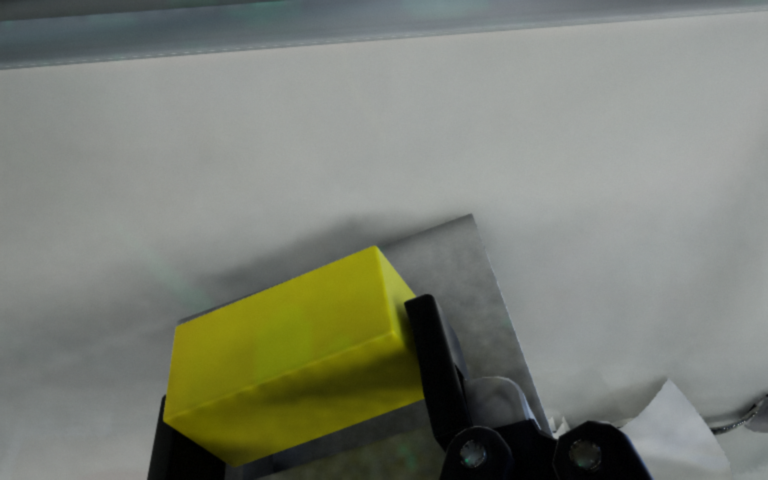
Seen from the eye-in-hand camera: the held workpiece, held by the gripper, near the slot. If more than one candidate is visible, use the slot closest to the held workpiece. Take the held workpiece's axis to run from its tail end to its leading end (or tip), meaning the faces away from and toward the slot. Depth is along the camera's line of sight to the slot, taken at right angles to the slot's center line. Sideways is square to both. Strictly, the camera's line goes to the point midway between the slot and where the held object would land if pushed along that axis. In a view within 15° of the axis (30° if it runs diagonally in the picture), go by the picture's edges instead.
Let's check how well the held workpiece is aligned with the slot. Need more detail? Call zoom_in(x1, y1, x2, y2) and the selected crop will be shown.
zoom_in(150, 70, 560, 480)
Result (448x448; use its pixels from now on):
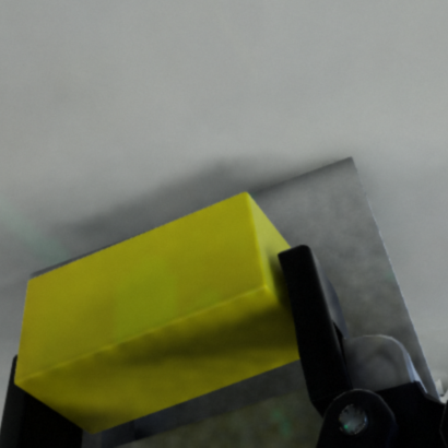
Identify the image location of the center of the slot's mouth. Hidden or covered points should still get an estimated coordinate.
[210, 360]
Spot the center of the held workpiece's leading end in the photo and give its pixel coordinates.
[198, 344]
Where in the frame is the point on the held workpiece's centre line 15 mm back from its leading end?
[169, 313]
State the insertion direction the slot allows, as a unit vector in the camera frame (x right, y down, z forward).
[0.35, 0.64, 0.68]
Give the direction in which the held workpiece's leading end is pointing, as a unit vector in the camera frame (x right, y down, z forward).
[0.39, 0.65, 0.65]
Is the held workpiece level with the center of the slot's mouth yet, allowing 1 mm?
No
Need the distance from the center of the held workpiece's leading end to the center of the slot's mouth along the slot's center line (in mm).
7.9
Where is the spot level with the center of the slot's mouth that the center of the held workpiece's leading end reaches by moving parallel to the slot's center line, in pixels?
[211, 359]
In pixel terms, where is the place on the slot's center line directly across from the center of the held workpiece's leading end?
[197, 345]
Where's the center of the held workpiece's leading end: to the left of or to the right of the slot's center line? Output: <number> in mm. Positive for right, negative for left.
0.3
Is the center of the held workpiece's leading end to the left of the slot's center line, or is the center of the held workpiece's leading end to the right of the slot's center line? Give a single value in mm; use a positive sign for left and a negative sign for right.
-0.3
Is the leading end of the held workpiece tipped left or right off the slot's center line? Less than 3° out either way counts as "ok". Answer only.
ok
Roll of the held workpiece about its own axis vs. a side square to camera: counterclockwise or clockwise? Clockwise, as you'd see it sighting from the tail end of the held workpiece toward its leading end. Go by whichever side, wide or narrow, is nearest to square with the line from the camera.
Clockwise
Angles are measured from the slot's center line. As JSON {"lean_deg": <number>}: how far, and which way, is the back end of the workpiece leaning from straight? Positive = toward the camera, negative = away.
{"lean_deg": -3}
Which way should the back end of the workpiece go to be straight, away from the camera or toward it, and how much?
Toward the camera, 3 degrees.
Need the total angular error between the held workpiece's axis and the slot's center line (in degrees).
3
